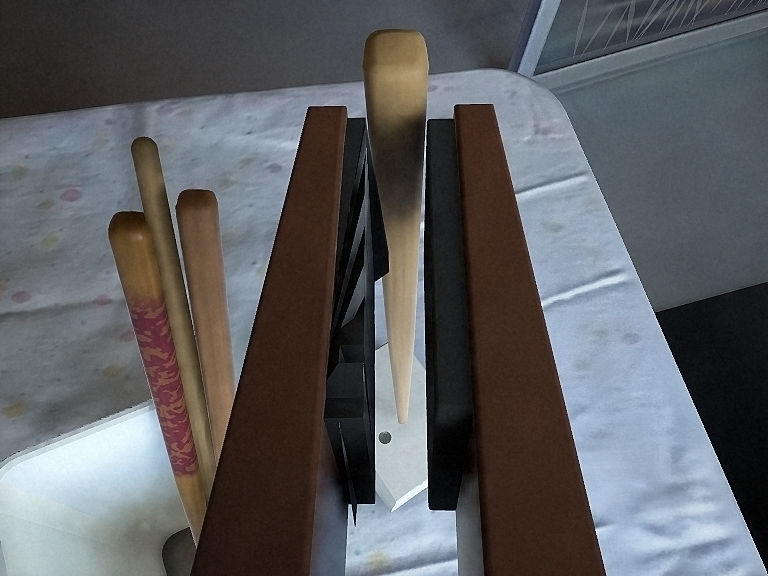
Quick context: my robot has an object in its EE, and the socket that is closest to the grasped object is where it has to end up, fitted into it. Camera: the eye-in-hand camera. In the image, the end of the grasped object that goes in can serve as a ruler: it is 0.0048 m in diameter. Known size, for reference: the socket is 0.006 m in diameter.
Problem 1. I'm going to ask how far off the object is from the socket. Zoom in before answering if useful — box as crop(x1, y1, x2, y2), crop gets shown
crop(350, 380, 450, 480)
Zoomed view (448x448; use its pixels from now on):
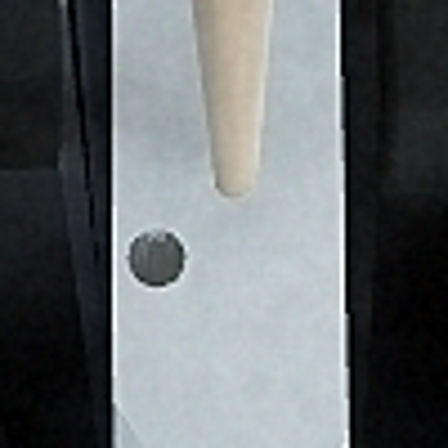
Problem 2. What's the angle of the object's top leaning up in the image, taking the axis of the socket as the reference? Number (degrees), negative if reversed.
-6
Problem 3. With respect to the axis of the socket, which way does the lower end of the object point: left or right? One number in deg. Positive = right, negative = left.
6
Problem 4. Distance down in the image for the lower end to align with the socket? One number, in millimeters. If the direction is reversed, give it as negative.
6.7
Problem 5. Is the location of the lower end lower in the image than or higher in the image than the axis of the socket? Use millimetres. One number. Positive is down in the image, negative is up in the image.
-6.7
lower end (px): (235, 180)
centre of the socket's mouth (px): (156, 258)
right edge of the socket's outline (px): (186, 258)
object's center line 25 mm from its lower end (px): (234, 139)
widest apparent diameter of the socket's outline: 59 px
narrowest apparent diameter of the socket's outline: 57 px
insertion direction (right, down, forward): [-0.07, 0.44, 0.89]
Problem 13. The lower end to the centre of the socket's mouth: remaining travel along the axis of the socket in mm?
Unclear when looking along the axis: about 0 to 19 mm. A look from the side would help.
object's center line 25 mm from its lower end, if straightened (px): (261, 111)
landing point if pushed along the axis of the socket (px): (230, 195)
